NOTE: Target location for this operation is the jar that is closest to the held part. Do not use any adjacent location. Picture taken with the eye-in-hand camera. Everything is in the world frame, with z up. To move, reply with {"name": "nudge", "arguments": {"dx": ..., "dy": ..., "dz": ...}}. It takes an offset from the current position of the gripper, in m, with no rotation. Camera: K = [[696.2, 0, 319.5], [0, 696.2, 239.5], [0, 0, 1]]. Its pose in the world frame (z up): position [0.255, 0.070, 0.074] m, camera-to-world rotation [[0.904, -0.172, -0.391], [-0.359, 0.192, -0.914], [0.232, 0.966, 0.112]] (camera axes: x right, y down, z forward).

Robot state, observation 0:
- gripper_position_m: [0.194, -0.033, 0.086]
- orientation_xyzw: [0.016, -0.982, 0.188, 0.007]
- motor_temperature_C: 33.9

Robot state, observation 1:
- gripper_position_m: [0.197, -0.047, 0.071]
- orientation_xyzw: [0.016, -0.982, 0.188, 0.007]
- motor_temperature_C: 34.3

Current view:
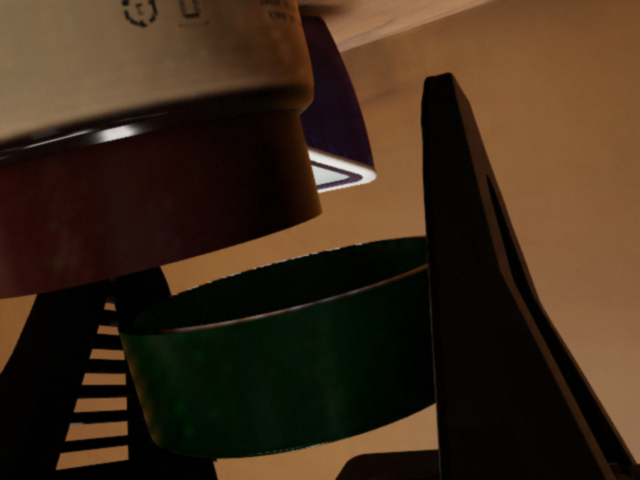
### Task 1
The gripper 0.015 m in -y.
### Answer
{"name": "nudge", "arguments": {"dx": 0.000, "dy": -0.015, "dz": 0.000}}
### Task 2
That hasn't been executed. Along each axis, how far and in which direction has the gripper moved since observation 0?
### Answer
[0.003, -0.014, -0.015]
